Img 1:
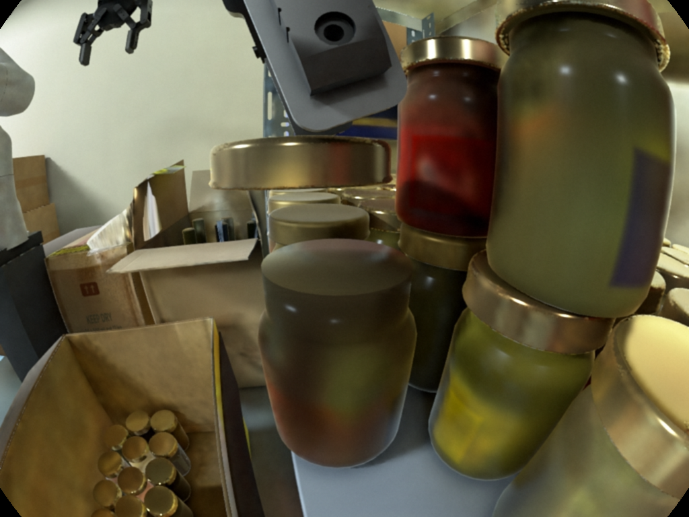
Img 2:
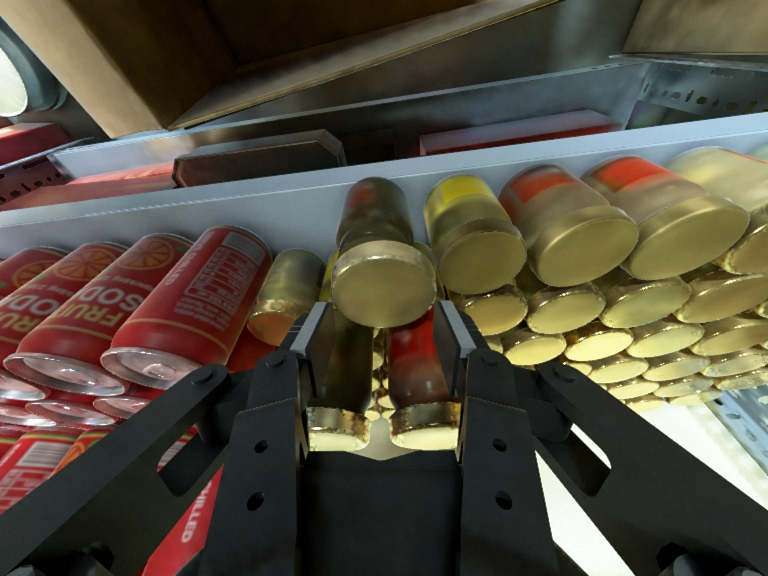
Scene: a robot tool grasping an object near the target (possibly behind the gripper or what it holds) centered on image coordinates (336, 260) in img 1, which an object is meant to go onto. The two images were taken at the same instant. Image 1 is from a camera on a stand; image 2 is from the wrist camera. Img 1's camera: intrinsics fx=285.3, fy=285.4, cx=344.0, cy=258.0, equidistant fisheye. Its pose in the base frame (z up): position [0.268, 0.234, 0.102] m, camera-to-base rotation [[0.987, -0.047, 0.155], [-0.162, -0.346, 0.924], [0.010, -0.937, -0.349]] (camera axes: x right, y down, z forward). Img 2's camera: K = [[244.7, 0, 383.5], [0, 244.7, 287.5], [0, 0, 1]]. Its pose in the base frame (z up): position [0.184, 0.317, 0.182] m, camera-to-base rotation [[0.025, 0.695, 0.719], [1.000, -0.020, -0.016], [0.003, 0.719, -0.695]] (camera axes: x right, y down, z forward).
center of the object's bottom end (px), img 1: [300, 179]
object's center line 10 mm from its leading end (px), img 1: [300, 144]
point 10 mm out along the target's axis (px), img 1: [336, 226]
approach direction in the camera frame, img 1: [-0.01, 0.94, 0.35]
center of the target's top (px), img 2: [373, 267]
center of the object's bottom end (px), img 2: [383, 282]
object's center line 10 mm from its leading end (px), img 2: [383, 297]
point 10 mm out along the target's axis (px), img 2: [373, 279]
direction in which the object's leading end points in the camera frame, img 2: [-0.01, -0.72, 0.70]
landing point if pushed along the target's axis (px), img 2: [383, 254]
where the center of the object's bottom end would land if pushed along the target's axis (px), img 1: [303, 254]

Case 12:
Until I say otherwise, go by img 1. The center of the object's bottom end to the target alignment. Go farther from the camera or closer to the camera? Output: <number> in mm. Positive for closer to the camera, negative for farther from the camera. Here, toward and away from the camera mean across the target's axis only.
5.0

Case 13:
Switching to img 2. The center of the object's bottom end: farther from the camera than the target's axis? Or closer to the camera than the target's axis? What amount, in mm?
9.8 mm closer

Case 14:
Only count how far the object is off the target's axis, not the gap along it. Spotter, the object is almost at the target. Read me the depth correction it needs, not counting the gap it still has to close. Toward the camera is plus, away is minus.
-9.8 mm
